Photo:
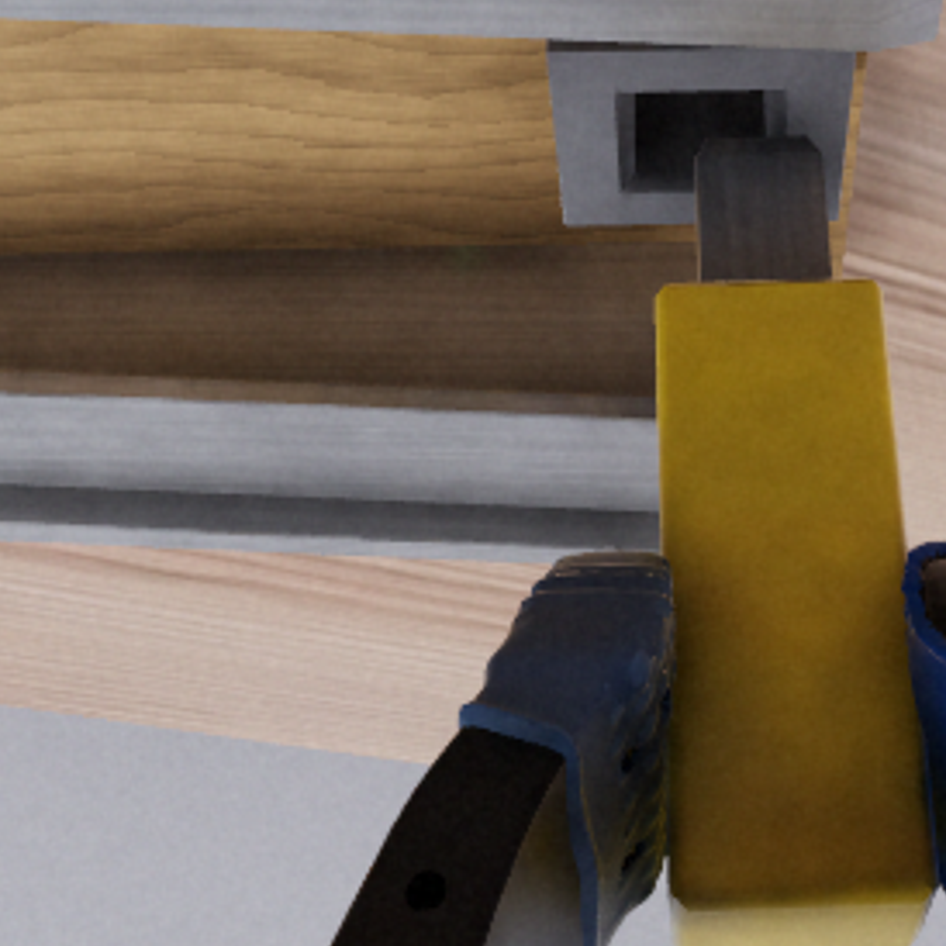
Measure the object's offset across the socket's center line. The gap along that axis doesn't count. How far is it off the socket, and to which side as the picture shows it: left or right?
5 mm to the right
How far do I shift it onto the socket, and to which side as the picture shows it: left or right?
5 mm to the left
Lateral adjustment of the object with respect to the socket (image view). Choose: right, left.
Left
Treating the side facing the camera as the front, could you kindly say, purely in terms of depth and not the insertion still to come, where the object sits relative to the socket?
Behind it
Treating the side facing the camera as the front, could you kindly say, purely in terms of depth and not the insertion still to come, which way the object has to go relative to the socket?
Toward the front
